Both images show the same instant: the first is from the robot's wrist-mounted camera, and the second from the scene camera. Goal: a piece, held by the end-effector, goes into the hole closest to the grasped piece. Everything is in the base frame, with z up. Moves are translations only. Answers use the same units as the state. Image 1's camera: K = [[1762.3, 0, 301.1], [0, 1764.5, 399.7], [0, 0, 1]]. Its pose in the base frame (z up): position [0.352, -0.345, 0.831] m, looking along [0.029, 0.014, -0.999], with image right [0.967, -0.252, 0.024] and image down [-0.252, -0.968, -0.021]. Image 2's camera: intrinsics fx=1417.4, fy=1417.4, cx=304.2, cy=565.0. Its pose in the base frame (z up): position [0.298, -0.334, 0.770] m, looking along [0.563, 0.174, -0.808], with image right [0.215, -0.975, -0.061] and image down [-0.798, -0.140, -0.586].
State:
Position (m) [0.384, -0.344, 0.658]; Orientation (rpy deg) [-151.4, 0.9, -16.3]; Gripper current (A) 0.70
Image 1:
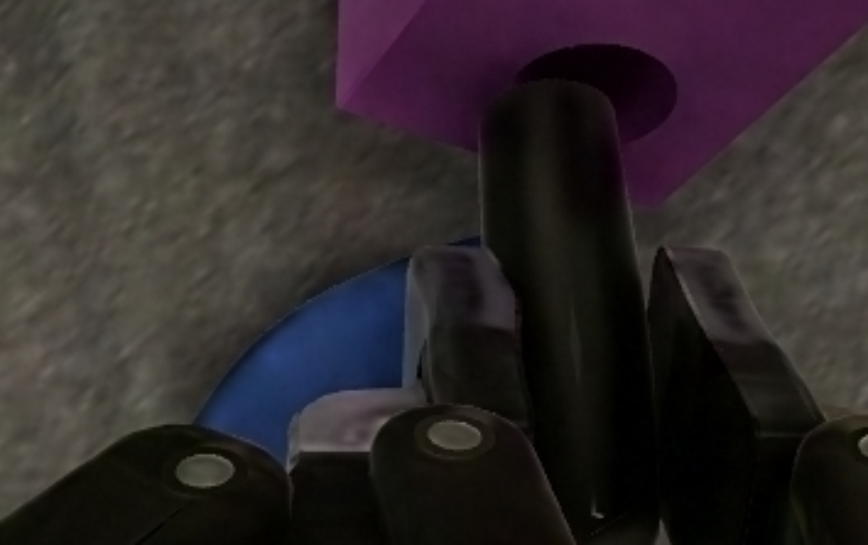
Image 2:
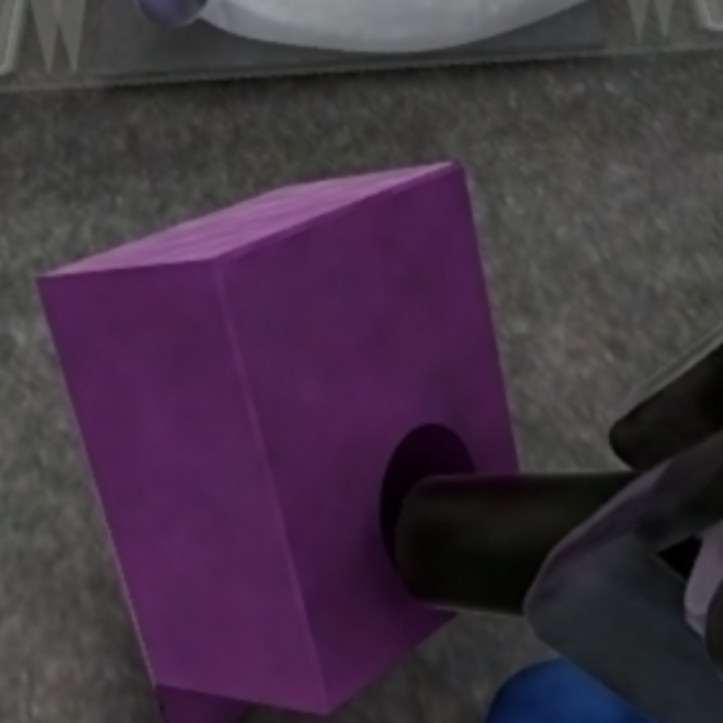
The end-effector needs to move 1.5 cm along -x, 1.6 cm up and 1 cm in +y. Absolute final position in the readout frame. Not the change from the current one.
[0.369, -0.334, 0.674]
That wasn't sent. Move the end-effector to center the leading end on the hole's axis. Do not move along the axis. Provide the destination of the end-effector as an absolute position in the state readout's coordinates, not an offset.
[0.389, -0.345, 0.659]
